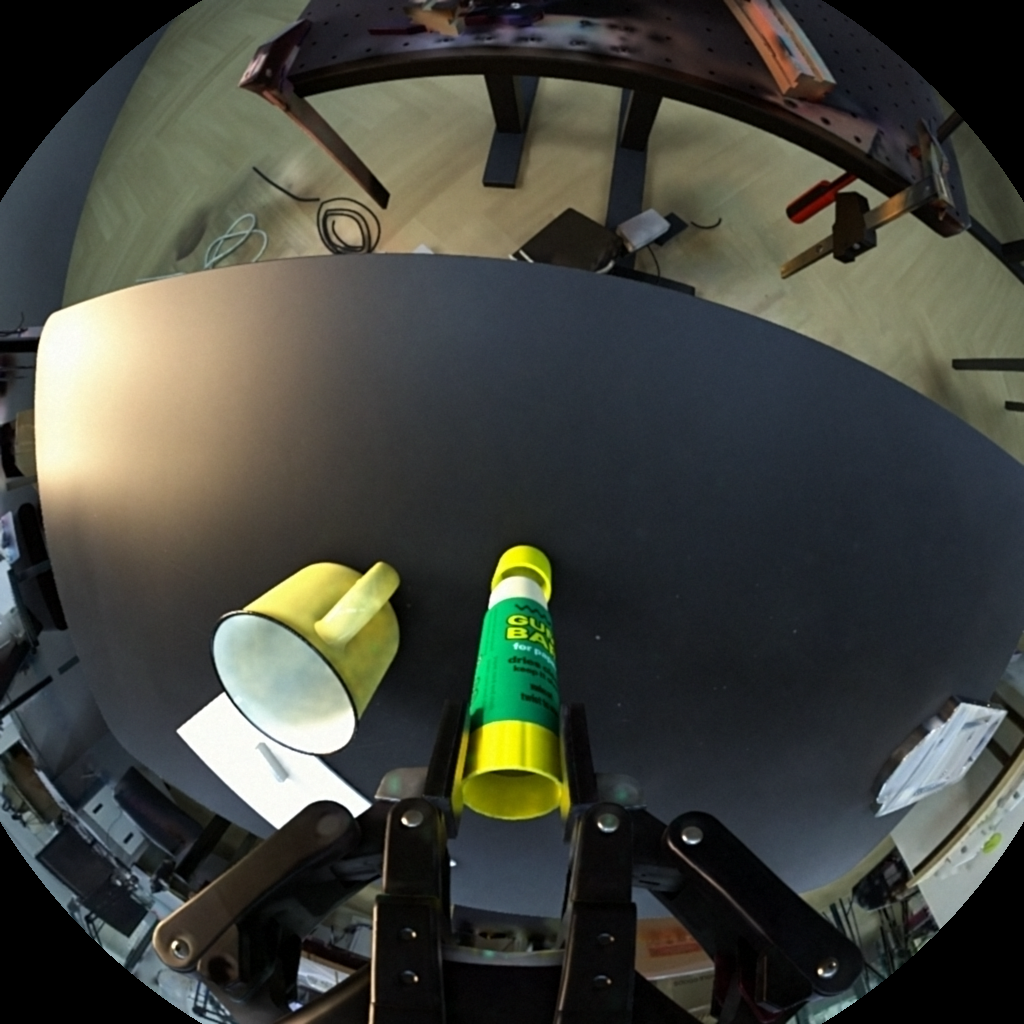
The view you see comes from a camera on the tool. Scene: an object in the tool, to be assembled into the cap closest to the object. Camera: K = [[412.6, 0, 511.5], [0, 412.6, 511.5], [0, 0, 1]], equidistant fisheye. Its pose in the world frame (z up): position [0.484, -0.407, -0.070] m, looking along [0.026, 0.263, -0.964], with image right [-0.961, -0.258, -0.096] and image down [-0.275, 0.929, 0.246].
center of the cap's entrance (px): [520, 590]
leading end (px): [518, 598]
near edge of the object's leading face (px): [522, 576]
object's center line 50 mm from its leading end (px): [516, 663]
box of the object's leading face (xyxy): [493, 575, 544, 619]
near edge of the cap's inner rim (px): [525, 566]
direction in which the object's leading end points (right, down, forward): [0.03, -0.32, 0.95]
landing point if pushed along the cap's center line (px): [520, 587]
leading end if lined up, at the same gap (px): [518, 601]
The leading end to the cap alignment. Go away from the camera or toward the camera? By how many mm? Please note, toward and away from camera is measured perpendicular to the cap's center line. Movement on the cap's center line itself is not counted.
away, 2 mm
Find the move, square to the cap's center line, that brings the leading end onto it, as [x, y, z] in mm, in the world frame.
[-0.6, 1.5, 0.0]
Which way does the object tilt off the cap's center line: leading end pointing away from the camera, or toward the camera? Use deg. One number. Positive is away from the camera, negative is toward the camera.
-4
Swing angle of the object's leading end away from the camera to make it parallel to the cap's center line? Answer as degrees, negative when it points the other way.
4
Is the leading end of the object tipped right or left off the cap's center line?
left
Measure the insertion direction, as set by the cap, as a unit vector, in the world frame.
[0.00, 0.00, -1.00]
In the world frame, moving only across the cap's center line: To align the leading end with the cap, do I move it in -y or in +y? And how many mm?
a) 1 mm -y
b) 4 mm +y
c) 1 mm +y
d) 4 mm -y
c
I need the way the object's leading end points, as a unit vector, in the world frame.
[0.08, -0.06, -0.99]
